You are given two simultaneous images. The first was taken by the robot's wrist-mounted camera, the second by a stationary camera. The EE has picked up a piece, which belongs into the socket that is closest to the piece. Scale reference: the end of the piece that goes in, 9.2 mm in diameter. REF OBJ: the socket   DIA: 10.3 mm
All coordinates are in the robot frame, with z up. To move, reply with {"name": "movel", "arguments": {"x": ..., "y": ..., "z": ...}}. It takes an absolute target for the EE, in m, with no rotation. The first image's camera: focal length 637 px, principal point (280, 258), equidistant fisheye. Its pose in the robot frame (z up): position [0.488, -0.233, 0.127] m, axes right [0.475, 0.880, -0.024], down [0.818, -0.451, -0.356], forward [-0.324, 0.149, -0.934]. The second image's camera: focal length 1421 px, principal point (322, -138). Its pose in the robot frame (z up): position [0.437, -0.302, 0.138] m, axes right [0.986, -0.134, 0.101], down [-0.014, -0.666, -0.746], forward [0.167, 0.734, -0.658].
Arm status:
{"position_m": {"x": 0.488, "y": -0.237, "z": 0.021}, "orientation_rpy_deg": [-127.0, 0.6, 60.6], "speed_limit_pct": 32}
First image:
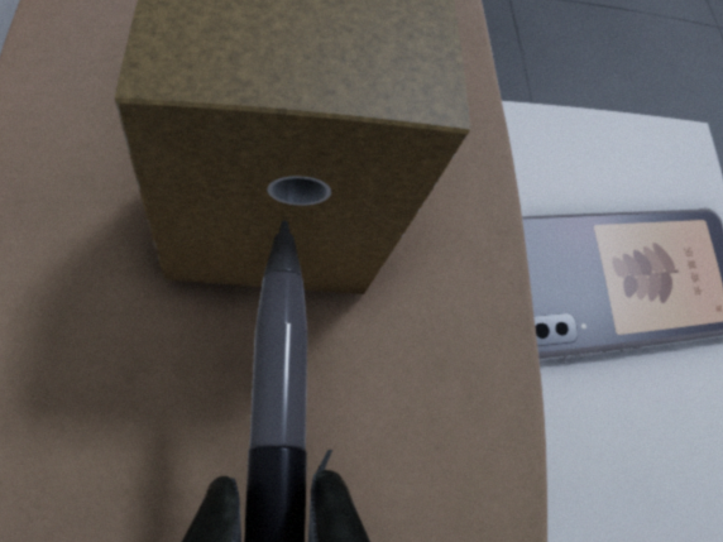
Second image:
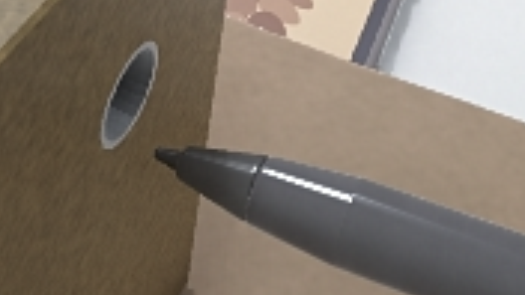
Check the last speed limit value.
32%
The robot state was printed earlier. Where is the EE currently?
{"x": 0.488, "y": -0.237, "z": 0.021}
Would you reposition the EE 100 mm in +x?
{"name": "movel", "arguments": {"x": 0.588, "y": -0.237, "z": 0.021}}
